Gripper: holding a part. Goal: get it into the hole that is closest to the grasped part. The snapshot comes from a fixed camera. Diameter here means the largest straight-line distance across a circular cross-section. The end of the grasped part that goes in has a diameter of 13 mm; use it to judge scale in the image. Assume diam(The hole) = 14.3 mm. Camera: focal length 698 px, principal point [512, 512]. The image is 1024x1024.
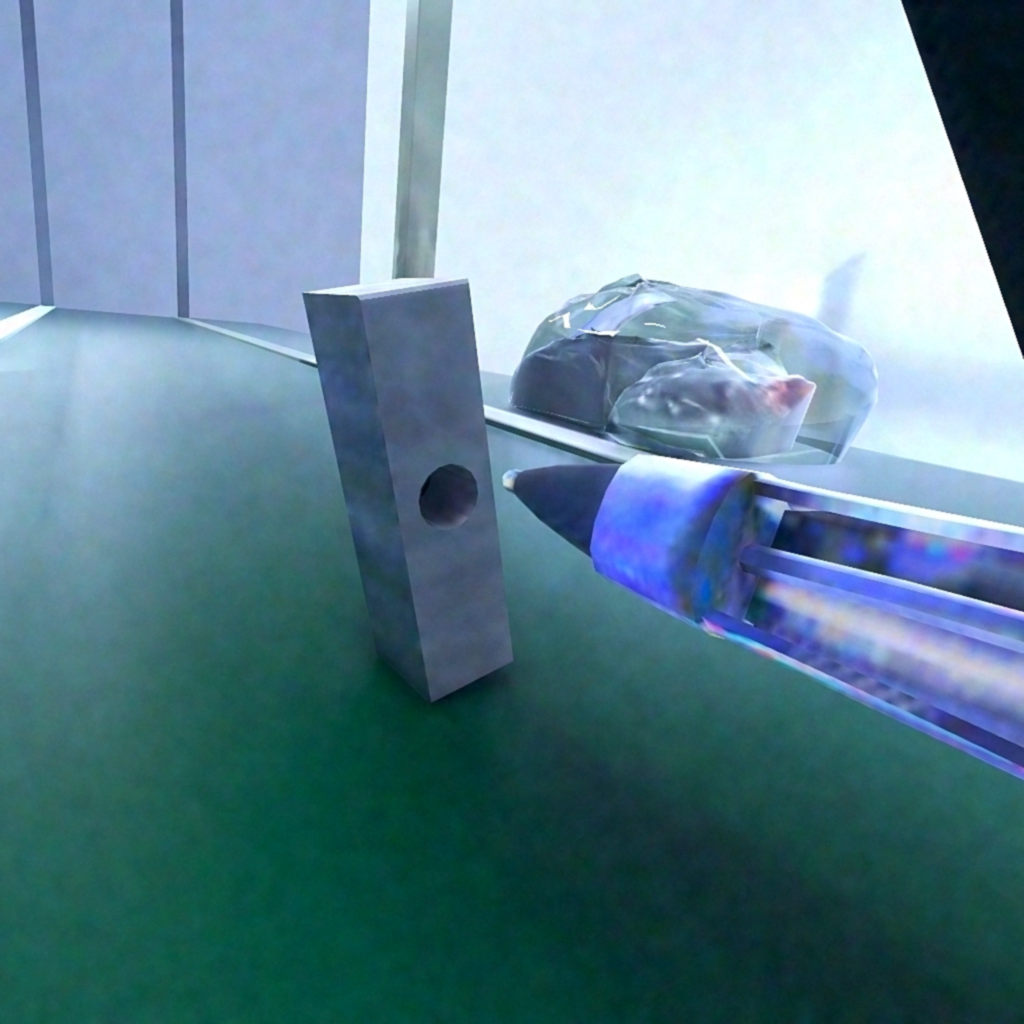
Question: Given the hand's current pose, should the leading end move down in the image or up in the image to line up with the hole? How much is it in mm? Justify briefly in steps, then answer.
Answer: Leading end at [507, 478], hole at [449, 497]
Gap along the axis ≈ 20.3 mm
Pushed straight in, it lands at [450, 457]
Its miss has a component of 37.6 px up in the image
Scale that way ≈ 4.77 px/mm
Offset = 37.6 / 4.77 = 7.9 mm
=> 7.9 mm down
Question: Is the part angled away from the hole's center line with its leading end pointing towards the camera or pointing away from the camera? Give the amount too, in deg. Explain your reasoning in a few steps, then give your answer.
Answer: If it were straight, the part would be seen about 38° from end-on
It's seen about 40° from end-on
Its tail end leans 40 - 38 = 2° away from the camera, so its leading end points towards the camera
=> 2 degrees towards
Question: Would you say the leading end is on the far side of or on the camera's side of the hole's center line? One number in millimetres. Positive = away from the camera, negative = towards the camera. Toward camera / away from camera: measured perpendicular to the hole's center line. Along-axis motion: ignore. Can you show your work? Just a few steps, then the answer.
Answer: Leading end at [507, 478], hole at [449, 497]
Gap along the axis ≈ 20.3 mm
Pushed straight in, it lands at [450, 457]
Its miss has a component of 14.5 px towards the camera
Scale that way ≈ 3.97 px/mm
Offset = 14.5 / 3.97 = 3.7 mm
=> -3.7
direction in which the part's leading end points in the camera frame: [-0.61, -0.23, 0.76]
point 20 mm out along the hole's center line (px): [503, 523]
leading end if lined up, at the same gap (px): [504, 523]
